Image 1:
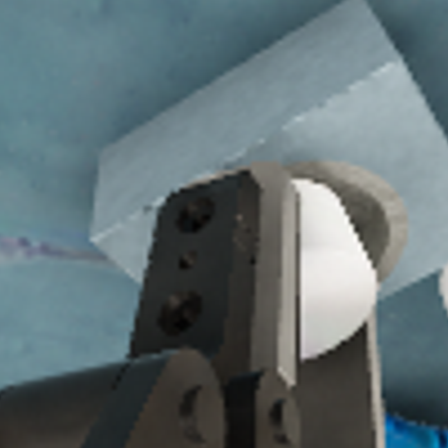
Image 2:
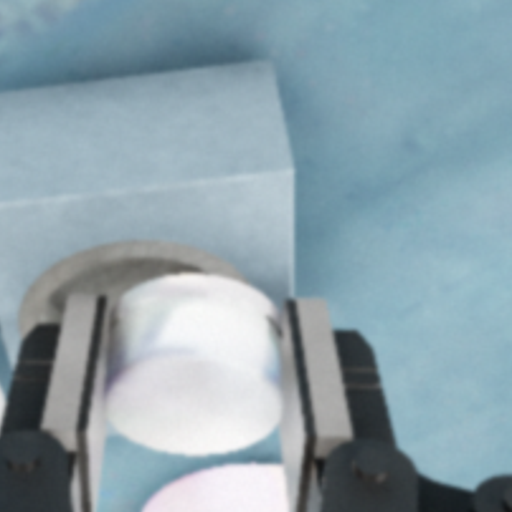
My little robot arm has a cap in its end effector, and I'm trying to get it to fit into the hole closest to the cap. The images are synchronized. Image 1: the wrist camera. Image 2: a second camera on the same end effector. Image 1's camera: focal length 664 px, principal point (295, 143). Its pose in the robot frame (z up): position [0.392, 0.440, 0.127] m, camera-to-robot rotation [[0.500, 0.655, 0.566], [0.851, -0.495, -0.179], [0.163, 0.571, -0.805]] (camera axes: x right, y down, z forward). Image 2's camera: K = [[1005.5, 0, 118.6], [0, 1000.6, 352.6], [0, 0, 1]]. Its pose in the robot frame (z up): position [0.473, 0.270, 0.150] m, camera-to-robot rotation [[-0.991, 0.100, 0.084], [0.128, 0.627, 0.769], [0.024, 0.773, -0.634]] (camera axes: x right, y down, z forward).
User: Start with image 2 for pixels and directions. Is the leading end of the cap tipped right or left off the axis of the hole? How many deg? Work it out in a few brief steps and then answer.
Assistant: Leading end at (195, 323)
10 mm back along its center line: (193, 369)
If it were straight, that would be at (199, 367)
The difference has a component of 5.7 px left
At about 5.88 px/mm, that's 5.7 / 5.88 = 1.0 mm
Its tail end leans asin(1.0 / 10) = 6° that way, so its leading end points right
Answer: 6 degrees right

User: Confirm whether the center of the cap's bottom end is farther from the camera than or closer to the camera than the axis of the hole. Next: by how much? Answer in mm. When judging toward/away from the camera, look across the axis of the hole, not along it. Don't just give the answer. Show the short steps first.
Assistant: Image 2: leading end at (195, 323), hole at (139, 324)
Image 1: leading end at (272, 235), hole at (306, 246)
Let g be the gap along the axis, d the offset away from image 2's camera, and s the offset to the right in image 2
s ≈ 10.0 mm
In image 2 it looks 0.4 mm out along the axis: 0.76 g + 0.66 d - 0.02 s = 0.4
In image 1 it looks -5.9 mm across the axis (right is positive): 0.96 d - 0.29 s = -5.9
Solving: g = 3.5 mm, d = -3.1 mm
Answer: 3.1 mm closer

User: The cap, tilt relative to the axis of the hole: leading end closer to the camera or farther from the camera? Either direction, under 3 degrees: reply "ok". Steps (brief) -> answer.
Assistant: Leading end at (195, 323)
10 mm back along its center line: (193, 369)
If it were straight, that would be at (199, 367)
The difference has a component of 1.3 px farther from the camera
At about 3.62 px/mm, that's 1.3 / 3.62 = 0.4 mm
Its tail end leans asin(0.4 / 10) = 2° that way, so its leading end points closer to the camera
Answer: ok

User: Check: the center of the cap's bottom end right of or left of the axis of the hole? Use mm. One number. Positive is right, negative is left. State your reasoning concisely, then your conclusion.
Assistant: Leading end at (195, 323), hole at (139, 324)
Gap along the axis ≈ 3.5 mm
Pushed straight in, it lands at (193, 309)
Its miss has a component of 55.6 px right
Scale that way ≈ 5.56 px/mm
Offset = 55.6 / 5.56 = 10.0 mm
Answer: 10.0
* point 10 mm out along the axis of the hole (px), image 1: (316, 282)
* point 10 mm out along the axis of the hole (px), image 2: (141, 367)
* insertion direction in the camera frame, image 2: [-0.02, -0.77, 0.63]
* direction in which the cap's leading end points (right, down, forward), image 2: [0.07, -0.80, 0.60]
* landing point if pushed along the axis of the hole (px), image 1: (270, 223)

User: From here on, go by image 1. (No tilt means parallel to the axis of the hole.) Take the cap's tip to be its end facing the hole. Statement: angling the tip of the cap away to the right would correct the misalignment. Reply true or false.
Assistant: true

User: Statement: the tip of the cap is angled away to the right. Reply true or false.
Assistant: false
